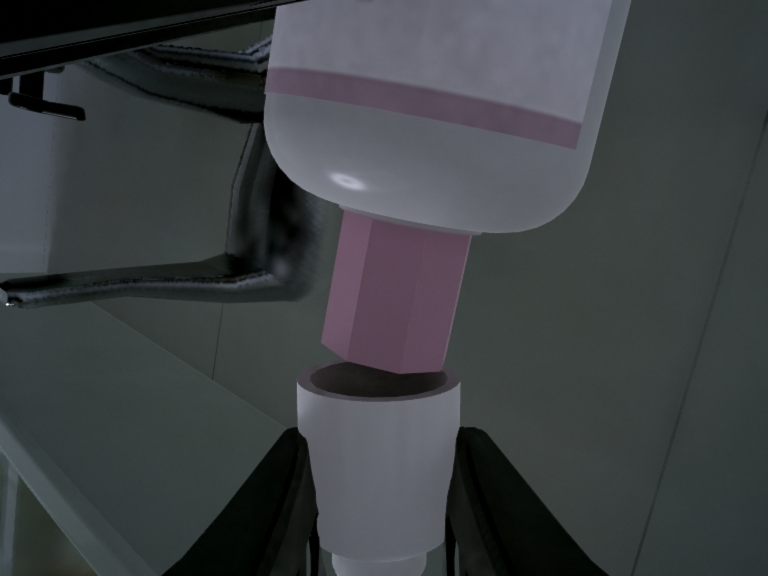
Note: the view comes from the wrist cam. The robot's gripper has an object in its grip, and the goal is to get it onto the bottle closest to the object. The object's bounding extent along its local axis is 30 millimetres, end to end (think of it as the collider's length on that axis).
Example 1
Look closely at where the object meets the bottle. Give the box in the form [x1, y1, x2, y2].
[170, 206, 540, 576]
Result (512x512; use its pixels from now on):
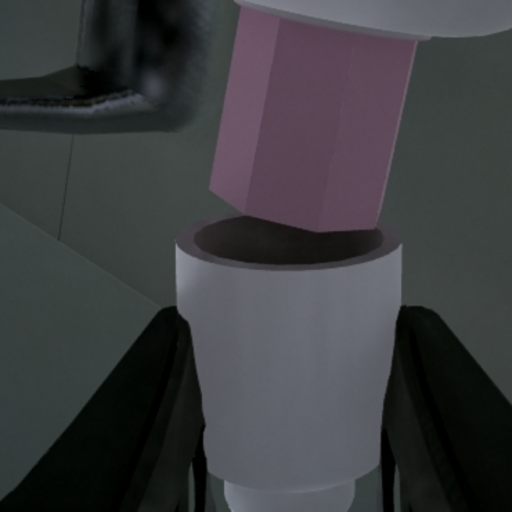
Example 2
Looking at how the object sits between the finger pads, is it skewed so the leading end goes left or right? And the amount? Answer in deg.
0°
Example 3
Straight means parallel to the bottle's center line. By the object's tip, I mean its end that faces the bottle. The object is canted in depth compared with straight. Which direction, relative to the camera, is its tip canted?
Away from the camera
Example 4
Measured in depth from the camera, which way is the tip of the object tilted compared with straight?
Away from the camera
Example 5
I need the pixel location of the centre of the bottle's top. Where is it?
(297, 200)
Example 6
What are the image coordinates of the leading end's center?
(288, 236)
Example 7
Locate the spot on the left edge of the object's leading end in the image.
(177, 235)
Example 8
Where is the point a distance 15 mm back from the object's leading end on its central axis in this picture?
(289, 372)
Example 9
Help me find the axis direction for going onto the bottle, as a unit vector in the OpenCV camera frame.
[0.18, -0.96, -0.21]
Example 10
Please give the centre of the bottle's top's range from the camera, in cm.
9.7 cm
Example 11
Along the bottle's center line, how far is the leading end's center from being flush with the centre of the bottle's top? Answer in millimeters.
4.0 mm
